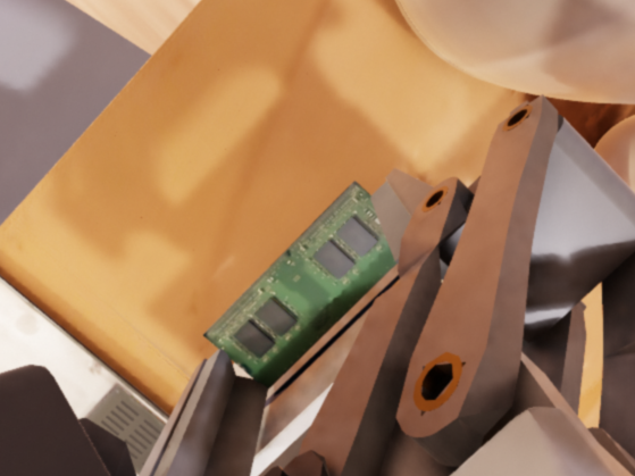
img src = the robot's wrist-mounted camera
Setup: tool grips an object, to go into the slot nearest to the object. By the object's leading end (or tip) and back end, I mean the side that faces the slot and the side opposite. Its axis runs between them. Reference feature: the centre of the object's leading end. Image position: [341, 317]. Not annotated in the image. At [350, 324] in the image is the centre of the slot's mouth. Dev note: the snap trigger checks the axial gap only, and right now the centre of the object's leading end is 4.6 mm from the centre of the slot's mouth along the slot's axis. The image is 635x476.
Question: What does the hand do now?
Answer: Shift the object 2 mm away from the camera. Then slide it straight in.

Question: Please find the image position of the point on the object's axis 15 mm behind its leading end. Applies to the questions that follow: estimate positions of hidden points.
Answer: [308, 287]

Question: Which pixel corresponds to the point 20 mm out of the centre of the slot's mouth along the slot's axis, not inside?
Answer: [306, 284]

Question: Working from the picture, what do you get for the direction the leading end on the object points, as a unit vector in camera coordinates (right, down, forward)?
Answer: [0.72, 0.69, 0.12]

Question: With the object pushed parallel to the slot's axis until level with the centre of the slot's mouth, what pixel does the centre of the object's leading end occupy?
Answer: [351, 326]
